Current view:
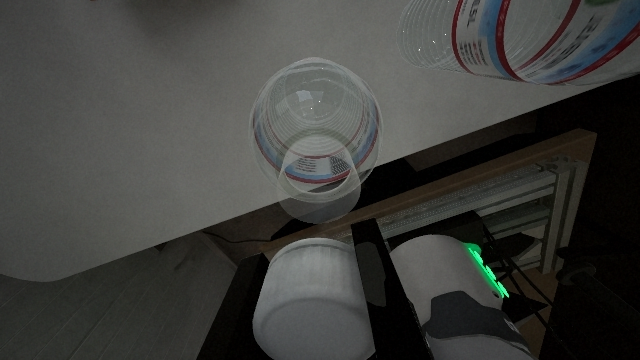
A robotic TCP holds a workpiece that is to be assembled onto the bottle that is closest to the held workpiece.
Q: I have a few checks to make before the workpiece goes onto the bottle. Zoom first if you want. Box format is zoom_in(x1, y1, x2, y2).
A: zoom_in(120, 0, 480, 360)
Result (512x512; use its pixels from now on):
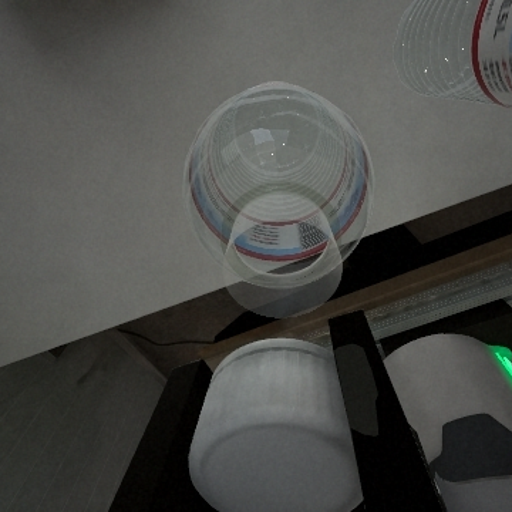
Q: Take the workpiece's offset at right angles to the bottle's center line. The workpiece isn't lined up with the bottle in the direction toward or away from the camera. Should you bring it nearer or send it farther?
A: Nearer
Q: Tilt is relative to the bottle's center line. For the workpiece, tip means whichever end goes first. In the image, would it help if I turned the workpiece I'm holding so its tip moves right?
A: No
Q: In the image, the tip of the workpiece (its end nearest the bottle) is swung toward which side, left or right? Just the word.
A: right
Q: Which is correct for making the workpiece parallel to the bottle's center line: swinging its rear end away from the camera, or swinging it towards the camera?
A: Away
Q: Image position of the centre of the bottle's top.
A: (281, 242)
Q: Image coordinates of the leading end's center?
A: (283, 398)
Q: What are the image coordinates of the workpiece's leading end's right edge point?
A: (358, 398)
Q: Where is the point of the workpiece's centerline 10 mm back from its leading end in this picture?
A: (282, 450)
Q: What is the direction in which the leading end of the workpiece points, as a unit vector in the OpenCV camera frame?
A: [0.02, -0.38, 0.93]
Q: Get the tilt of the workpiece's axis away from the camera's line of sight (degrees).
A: 48°
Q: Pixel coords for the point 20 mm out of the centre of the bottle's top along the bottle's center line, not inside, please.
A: (284, 294)
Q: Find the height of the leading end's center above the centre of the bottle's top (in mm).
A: 29.3 mm
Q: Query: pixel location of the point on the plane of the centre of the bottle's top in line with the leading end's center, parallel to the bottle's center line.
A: (280, 298)
